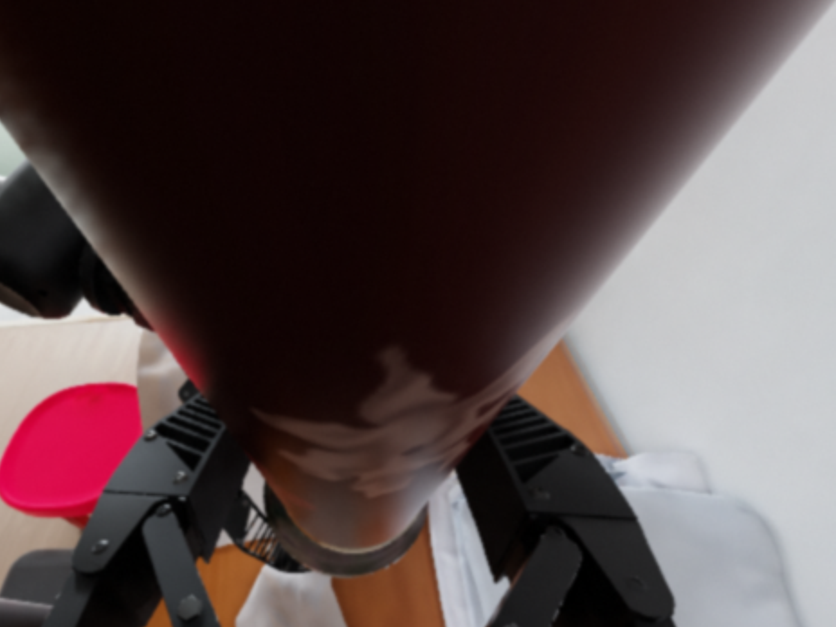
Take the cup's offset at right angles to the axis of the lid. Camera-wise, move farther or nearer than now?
Farther
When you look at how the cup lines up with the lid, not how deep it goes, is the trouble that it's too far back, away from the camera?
No
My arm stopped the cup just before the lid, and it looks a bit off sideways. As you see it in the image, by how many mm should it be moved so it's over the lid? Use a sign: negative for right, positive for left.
+3 mm
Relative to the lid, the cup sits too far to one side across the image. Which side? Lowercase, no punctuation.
right
